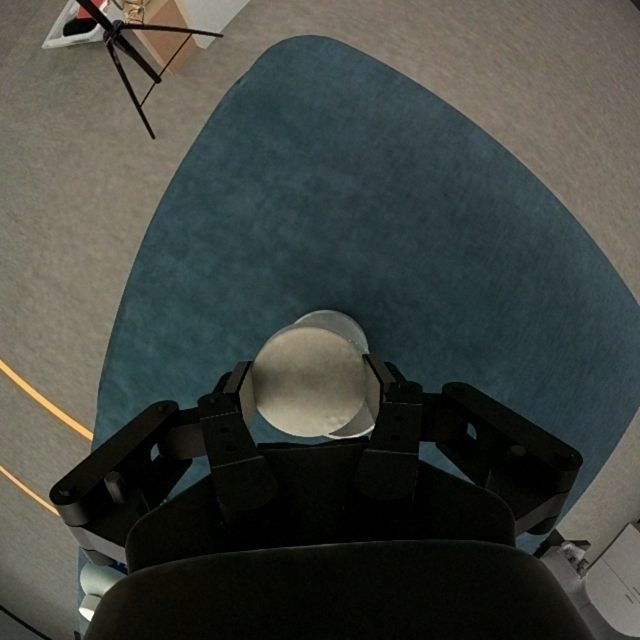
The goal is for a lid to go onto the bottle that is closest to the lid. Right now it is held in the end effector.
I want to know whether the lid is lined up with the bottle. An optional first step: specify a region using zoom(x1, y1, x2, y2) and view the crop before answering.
zoom(170, 190, 460, 480)
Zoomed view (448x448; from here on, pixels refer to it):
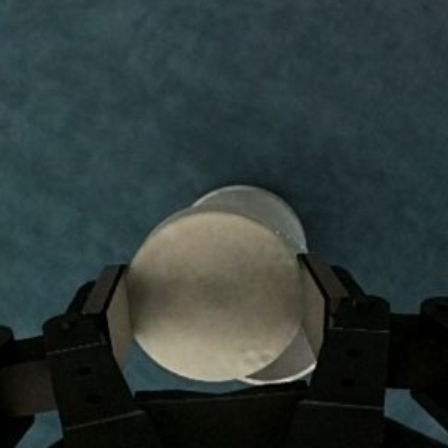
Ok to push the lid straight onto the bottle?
No. Swing the lid's back end 3.6 deg farther from the camera, pivoting on its leading end. Move the lid 0.0163 m right and 0.0231 m farther from the camera. Then slide it straight on.
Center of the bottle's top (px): (272, 328)
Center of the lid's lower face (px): (213, 282)
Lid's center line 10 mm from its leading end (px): (214, 292)
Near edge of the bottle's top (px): (259, 265)
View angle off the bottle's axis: 28.2 deg
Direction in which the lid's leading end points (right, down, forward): [-0.05, -0.15, 0.99]
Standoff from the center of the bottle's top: 0.0027 m
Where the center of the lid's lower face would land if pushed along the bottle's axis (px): (213, 279)
